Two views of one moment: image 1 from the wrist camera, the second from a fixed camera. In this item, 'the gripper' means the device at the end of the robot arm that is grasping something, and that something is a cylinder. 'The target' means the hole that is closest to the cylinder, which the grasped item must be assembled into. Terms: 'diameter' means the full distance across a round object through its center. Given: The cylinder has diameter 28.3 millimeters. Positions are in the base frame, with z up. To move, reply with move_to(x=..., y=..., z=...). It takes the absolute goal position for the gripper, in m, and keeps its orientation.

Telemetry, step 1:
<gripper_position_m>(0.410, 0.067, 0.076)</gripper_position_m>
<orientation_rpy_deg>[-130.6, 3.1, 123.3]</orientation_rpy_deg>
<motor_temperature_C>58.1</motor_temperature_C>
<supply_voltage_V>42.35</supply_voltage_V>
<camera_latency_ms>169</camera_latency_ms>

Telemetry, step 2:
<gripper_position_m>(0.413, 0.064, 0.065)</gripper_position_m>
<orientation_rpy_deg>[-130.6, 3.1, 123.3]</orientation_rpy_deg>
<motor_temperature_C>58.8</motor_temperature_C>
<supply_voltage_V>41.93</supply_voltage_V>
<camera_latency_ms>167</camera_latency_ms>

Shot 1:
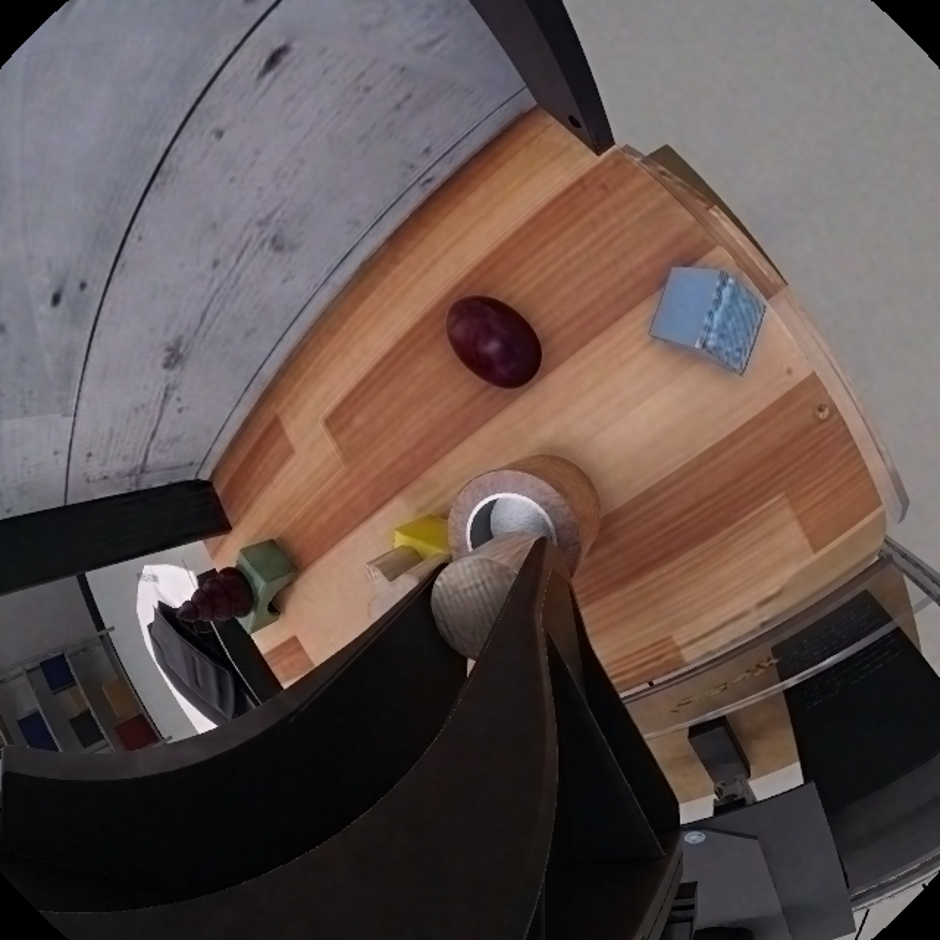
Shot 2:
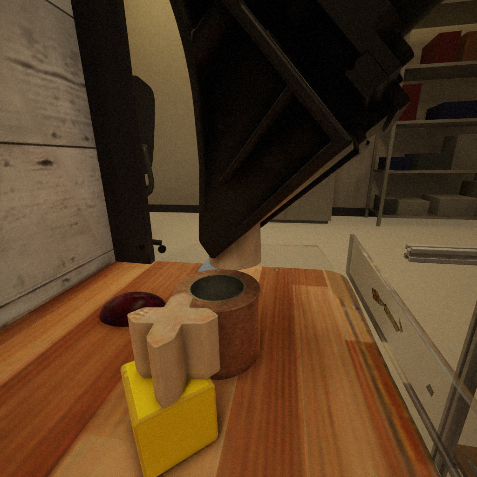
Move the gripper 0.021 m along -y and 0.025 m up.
move_to(x=0.413, y=0.043, z=0.090)

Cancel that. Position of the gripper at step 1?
(0.410, 0.067, 0.076)

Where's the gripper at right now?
(0.413, 0.064, 0.065)

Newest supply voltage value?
41.93 V
